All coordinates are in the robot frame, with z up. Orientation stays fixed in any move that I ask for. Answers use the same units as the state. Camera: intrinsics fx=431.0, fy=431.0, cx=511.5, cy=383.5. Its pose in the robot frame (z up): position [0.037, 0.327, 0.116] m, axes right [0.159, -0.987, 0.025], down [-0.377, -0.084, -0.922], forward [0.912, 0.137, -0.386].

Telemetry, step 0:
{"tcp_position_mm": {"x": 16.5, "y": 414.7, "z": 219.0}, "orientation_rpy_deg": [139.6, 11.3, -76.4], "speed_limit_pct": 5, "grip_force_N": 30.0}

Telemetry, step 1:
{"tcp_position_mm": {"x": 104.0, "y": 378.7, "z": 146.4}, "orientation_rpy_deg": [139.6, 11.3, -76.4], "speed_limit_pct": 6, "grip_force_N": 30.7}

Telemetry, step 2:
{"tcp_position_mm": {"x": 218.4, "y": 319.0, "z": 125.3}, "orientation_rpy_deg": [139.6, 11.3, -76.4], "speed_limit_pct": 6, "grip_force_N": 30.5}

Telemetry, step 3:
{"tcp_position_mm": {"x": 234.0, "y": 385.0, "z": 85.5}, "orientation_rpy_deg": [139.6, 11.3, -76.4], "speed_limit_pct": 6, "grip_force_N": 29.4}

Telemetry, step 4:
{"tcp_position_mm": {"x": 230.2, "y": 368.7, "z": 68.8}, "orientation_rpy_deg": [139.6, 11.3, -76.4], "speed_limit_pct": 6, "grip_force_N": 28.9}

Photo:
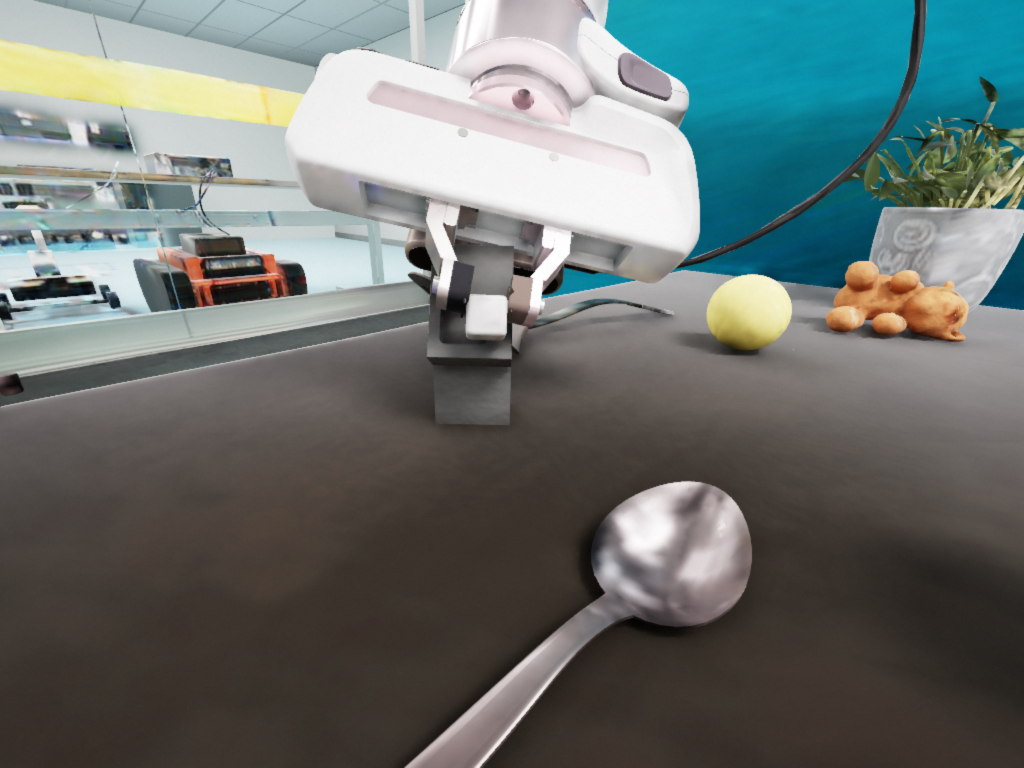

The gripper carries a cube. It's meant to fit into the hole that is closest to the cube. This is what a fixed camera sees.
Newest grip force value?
28.9 N

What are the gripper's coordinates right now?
{"x": 230.2, "y": 368.7, "z": 68.8}

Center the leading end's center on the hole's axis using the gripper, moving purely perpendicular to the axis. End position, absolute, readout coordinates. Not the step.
{"x": 229.1, "y": 379.8, "z": 69.9}

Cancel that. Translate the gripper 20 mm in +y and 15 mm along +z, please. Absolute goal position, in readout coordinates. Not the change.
{"x": 230.2, "y": 388.7, "z": 83.8}
